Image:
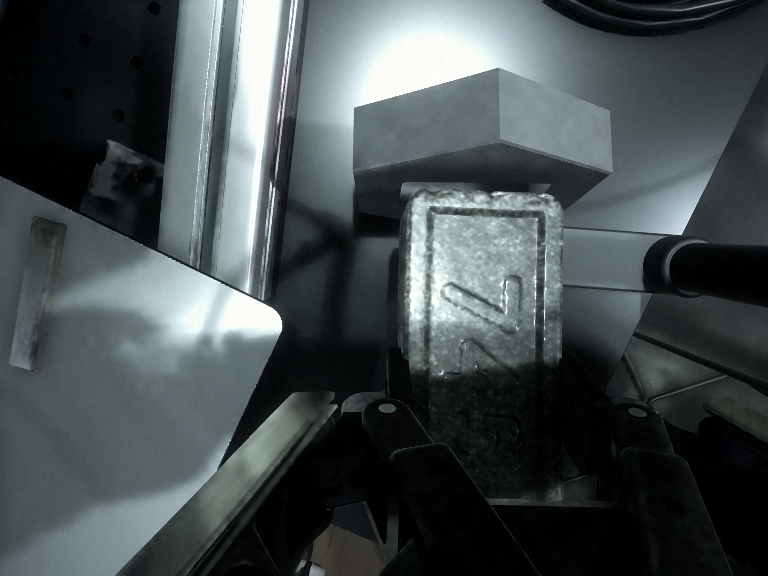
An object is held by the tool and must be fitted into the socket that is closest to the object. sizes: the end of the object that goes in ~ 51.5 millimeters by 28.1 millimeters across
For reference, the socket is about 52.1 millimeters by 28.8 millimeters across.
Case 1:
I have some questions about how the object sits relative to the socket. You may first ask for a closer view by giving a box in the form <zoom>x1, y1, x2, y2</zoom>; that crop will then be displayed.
<zoom>260, 100, 710, 550</zoom>
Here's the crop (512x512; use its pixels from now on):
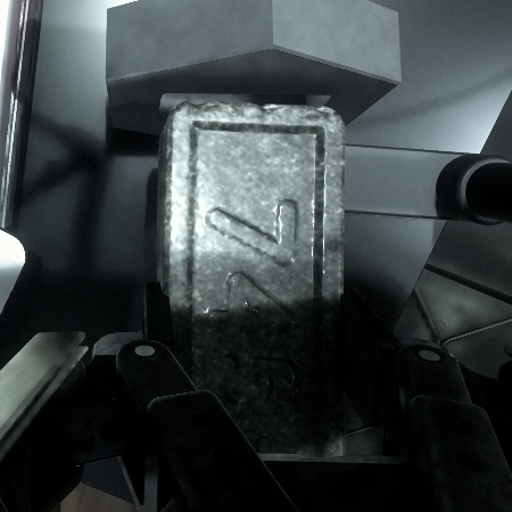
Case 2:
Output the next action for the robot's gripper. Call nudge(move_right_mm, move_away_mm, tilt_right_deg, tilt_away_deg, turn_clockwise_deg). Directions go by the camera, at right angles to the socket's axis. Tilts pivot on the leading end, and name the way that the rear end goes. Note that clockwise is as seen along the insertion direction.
nudge(-2.2, 10.7, 1, -3, -1)
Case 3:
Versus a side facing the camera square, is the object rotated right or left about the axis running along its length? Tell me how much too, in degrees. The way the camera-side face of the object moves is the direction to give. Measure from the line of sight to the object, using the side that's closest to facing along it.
12 deg right
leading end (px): (245, 110)
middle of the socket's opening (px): (238, 109)
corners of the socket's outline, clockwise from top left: (159, 93), (334, 95), (306, 123), (156, 121)
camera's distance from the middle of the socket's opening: 19.0 cm
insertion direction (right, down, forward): [0.01, -0.99, 0.13]
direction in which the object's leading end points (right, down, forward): [0.02, -1.00, 0.08]
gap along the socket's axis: 4 mm
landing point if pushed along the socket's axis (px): (245, 98)
